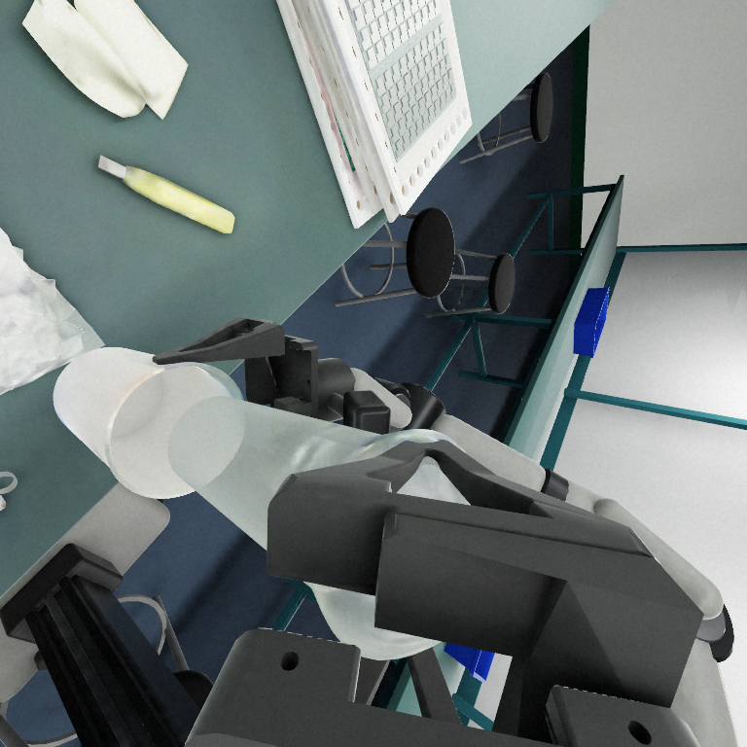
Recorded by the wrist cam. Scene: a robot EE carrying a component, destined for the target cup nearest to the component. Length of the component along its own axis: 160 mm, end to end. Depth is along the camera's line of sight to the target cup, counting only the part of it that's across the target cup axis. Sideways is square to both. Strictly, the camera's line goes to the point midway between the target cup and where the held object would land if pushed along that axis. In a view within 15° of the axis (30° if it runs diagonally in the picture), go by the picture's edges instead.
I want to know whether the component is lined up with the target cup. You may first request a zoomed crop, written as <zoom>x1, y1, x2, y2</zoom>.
<zoom>20, 220, 320, 520</zoom>
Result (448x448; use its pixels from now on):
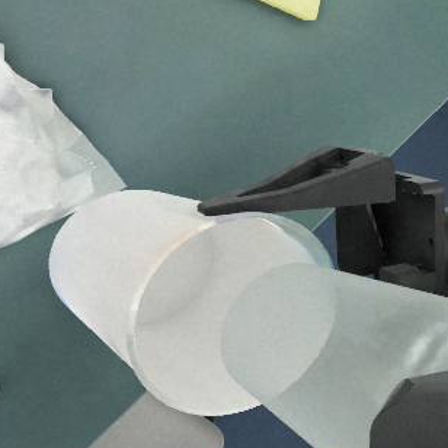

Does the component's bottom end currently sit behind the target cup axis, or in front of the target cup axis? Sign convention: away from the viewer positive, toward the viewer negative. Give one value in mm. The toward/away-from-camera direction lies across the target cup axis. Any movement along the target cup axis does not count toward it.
-2.2

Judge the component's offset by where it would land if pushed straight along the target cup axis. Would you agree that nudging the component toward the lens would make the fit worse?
Yes

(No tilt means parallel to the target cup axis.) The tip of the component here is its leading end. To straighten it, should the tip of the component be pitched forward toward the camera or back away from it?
The tip should be pitched back away from the camera.

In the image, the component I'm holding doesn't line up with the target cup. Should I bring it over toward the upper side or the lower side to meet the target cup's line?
lower

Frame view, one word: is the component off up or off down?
up
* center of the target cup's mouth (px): x=248, y=313
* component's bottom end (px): x=288, y=327
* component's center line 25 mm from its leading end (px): x=327, y=346
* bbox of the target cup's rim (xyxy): [134, 217, 334, 410]
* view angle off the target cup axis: 32 degrees
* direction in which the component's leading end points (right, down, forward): [-0.81, -0.18, 0.56]
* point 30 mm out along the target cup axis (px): x=286, y=333
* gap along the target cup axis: 31.9 mm
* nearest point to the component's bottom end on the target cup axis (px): x=289, y=334
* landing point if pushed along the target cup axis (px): x=247, y=306
